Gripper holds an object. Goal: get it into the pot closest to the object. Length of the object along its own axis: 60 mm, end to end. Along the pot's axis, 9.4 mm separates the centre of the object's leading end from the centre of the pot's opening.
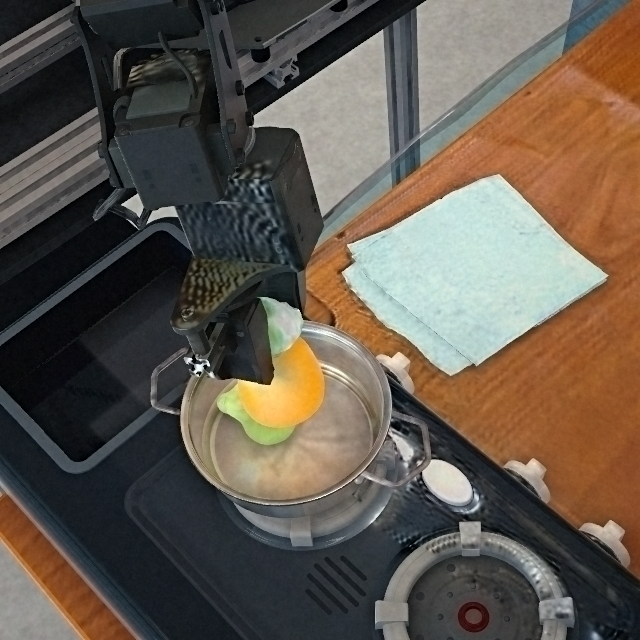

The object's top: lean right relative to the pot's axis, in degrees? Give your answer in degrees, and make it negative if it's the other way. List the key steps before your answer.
Lower end at (284, 397)
30 mm back along its center line: (273, 354)
If it were straight, that would be at (276, 362)
The difference has a component of 1.8 px left
At about 2.28 px/mm, that's 1.8 / 2.28 = 0.8 mm
Its top leans asin(0.8 / 30) = 2° that way, so its lower end points right
=> -2
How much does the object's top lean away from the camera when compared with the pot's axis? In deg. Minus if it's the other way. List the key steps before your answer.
If it were straight, the object would be seen about 32° from end-on
It's seen about 41° from end-on
Its top leans 41 - 32 = 9° away from the camera, so its lower end points towards the camera
=> 9
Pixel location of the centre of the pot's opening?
(284, 407)
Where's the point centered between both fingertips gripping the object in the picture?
(266, 345)
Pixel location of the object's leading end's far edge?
(278, 368)
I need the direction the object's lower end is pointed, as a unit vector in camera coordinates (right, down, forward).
[0.15, 0.68, 0.72]
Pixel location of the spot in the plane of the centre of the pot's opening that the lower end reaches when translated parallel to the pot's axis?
(287, 408)
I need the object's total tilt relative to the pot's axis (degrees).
9
